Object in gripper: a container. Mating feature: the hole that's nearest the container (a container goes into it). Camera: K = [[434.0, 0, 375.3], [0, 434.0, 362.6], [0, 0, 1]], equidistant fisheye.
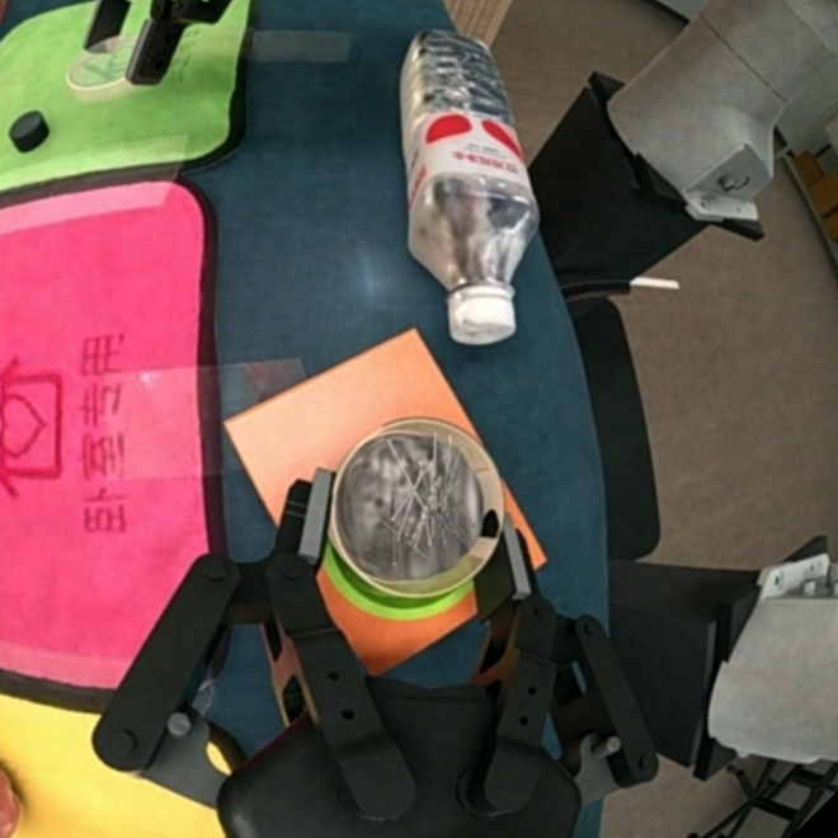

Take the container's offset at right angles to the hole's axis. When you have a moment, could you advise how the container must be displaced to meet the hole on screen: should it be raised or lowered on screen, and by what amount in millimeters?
Lowered, 10.1 mm

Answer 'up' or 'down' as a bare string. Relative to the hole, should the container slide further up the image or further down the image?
down

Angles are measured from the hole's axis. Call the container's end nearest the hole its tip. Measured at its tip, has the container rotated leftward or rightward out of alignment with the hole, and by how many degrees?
Leftward, 2°

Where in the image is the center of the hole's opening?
(411, 532)

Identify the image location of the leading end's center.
(402, 507)

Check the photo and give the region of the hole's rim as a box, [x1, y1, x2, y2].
[330, 453, 484, 608]

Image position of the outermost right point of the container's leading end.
(474, 504)

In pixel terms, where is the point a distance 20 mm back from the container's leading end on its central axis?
(418, 508)

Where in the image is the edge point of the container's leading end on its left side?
(323, 507)

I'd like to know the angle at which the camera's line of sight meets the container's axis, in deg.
16

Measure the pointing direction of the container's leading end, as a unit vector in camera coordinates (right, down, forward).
[-0.21, 0.30, 0.93]

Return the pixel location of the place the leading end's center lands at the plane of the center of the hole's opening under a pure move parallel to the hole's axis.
(399, 507)

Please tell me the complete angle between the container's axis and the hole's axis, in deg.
2
